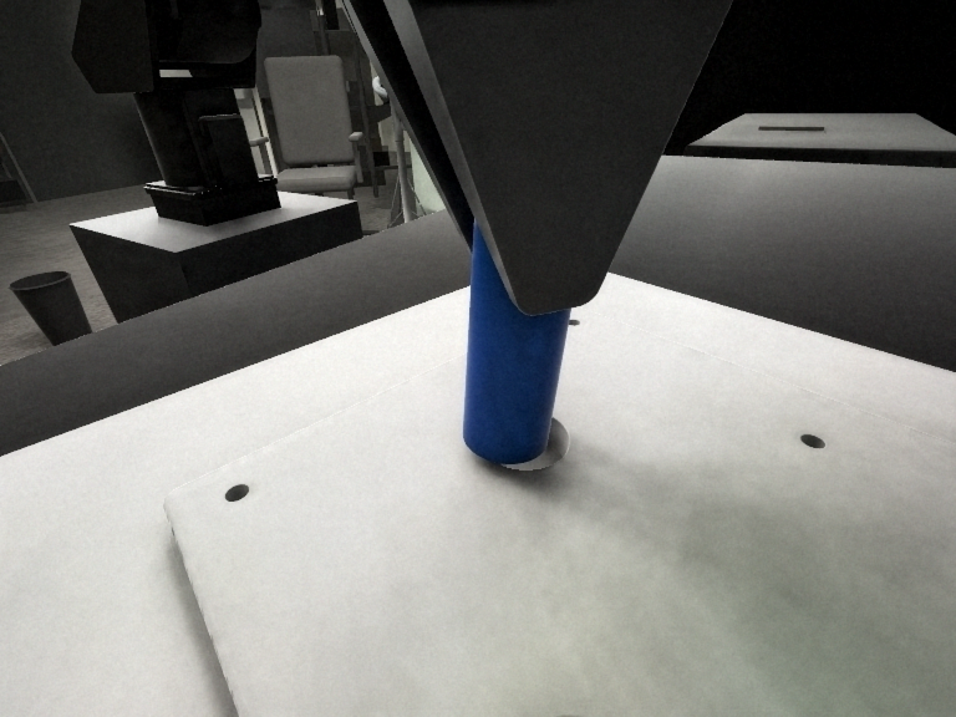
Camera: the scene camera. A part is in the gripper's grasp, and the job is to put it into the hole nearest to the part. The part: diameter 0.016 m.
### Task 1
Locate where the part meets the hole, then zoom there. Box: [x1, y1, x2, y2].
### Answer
[370, 270, 620, 520]
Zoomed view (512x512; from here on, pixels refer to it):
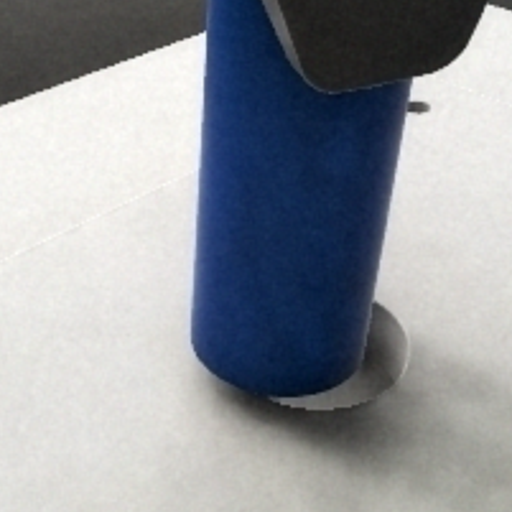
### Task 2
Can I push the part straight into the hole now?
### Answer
No. Swing the part's back end 5.2° left, pivoting on its lower end. Shift the part 3.5 mm right and 1.3 mm away from the camera. Then guide it straight in.
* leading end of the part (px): [276, 340]
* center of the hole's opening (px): [314, 341]
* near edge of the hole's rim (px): [315, 408]
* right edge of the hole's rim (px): [408, 343]
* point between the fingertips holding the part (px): [301, 18]
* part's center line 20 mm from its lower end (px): [298, 149]
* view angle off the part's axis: 50.5°
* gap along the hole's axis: 1.1 mm
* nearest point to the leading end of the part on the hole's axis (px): [315, 332]
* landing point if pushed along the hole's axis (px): [276, 349]
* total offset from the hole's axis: 3.7 mm
